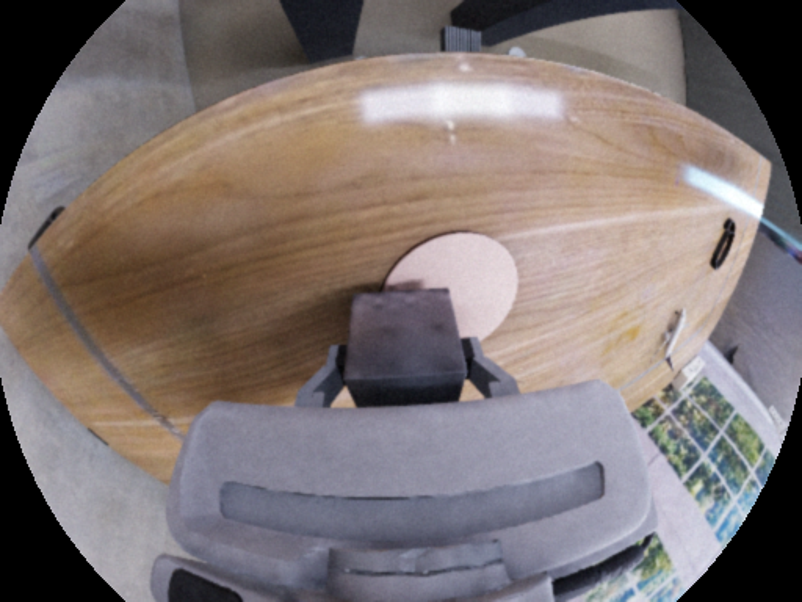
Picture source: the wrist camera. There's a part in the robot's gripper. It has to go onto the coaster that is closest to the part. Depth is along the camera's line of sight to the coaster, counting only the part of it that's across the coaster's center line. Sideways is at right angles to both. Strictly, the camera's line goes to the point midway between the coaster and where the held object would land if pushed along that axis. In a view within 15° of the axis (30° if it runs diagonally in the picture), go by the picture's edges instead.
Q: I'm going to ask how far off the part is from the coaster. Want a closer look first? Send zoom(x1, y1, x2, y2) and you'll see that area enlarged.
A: zoom(250, 80, 720, 550)
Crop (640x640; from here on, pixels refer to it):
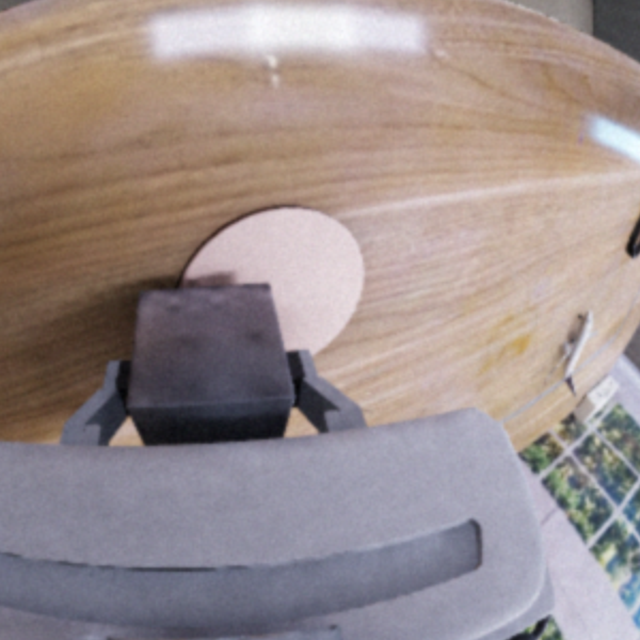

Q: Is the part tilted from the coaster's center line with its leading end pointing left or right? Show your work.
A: Leading end at (207, 330)
50 mm back along its center line: (213, 432)
If it were straight, that would be at (236, 419)
The difference has a component of 28.5 px left
At about 2.74 px/mm, that's 28.5 / 2.74 = 10.4 mm
Its back end leans asin(10.4 / 50) = 12° that way, so its leading end points right
Answer: right
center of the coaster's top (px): (276, 304)
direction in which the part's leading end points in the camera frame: [-0.04, -0.70, 0.71]
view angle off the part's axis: 49 degrees
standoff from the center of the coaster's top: 8.4 mm
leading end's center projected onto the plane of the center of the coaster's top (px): (203, 319)
